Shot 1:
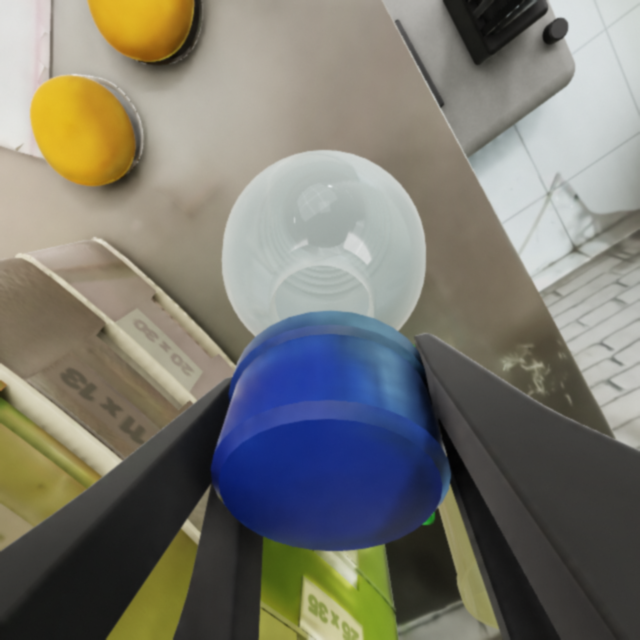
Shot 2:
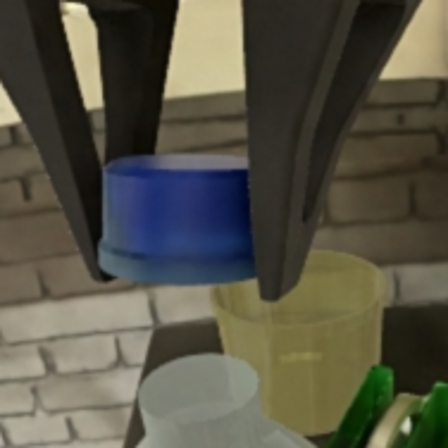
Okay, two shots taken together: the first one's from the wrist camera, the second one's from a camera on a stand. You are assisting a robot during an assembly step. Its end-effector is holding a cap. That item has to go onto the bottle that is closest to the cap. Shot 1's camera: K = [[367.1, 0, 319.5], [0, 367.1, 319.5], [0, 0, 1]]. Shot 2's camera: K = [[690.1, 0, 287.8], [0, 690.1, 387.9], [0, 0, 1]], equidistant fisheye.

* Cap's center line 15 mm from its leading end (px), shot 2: (189, 186)
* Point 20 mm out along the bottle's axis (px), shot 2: (183, 301)
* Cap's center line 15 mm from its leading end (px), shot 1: (329, 464)
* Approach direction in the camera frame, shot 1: [0.02, -0.35, 0.94]
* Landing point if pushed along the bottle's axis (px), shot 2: (205, 372)
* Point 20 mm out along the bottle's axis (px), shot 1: (320, 352)
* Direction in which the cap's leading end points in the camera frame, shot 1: [0.03, -0.54, 0.84]
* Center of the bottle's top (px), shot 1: (321, 317)
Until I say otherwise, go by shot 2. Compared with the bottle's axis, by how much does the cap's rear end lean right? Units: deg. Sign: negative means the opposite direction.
9.2
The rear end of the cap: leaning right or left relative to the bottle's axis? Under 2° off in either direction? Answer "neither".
Right
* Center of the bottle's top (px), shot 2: (197, 385)
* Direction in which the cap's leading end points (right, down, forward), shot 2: [-0.06, 0.91, 0.41]
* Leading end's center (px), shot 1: (330, 393)
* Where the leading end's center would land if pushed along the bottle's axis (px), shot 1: (329, 336)
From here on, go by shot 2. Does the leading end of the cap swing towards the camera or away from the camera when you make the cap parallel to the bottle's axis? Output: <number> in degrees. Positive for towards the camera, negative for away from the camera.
-8.2
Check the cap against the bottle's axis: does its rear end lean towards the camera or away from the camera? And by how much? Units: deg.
8.2° away
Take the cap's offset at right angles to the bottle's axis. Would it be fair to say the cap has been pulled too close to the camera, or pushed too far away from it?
pushed
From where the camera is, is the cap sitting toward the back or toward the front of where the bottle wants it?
back
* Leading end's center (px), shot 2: (187, 260)
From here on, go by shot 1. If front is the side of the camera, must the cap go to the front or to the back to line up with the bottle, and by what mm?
To the front, 5.1 mm.
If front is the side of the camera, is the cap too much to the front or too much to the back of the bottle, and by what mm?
Too much to the back, 5.1 mm.
